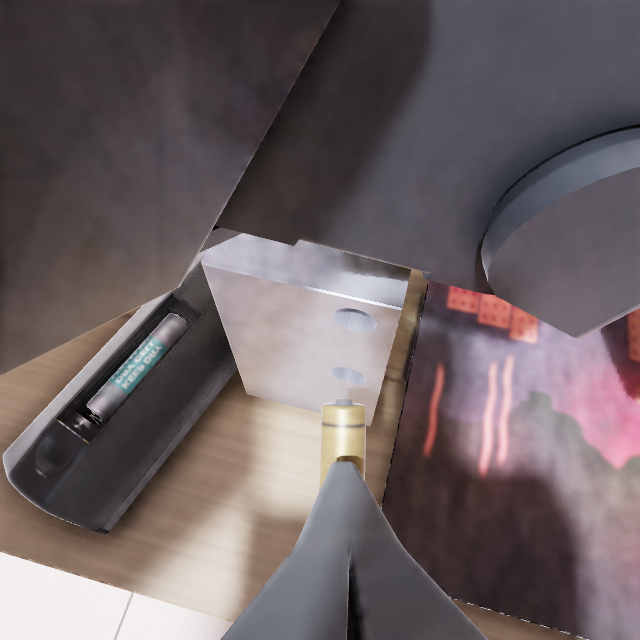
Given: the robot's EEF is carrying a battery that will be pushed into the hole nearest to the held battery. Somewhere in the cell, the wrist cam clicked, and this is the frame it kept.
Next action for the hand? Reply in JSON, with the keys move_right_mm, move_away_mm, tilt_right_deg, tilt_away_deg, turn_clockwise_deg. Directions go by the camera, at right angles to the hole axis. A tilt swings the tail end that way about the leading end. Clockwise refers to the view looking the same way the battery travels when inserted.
{"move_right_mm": -2.3, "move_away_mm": -1.0, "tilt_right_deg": -14, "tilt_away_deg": -25, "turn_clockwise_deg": 0}
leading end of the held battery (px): (343,399)
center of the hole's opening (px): (354,320)
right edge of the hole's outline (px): (376,326)
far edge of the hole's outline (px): (352,330)
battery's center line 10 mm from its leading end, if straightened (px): (332,440)
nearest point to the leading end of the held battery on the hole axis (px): (334,394)
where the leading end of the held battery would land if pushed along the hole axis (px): (363,325)
